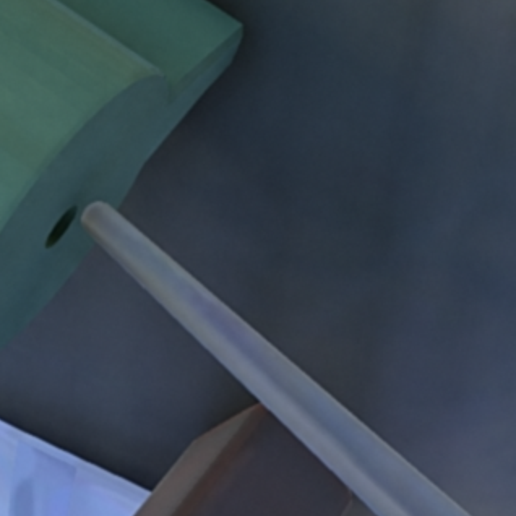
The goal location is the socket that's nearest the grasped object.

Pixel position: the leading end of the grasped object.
[87, 208]

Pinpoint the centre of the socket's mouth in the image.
[61, 227]

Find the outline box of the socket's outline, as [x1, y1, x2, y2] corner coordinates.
[45, 205, 77, 248]

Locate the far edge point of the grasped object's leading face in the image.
[92, 212]

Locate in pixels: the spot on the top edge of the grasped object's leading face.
[98, 195]

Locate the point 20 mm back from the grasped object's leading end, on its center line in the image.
[212, 323]

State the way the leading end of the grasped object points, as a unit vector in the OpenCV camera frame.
[-0.69, -0.64, 0.35]

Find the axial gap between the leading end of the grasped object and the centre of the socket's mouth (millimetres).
1.7

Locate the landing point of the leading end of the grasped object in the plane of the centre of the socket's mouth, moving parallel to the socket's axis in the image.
[75, 200]

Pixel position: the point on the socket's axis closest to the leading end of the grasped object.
[73, 235]

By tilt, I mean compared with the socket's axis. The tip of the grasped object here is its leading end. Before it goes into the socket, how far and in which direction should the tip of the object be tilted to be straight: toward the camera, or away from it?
8.3° toward the camera

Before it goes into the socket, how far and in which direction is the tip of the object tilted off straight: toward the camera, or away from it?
8.3° away from the camera

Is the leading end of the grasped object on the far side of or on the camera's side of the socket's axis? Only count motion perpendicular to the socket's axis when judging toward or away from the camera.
camera's side

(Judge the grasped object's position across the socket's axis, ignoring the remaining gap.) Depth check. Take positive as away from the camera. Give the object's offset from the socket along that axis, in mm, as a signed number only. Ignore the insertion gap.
-2.0

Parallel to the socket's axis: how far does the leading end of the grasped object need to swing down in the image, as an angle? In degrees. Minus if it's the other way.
6.5

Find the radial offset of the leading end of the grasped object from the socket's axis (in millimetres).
4.0
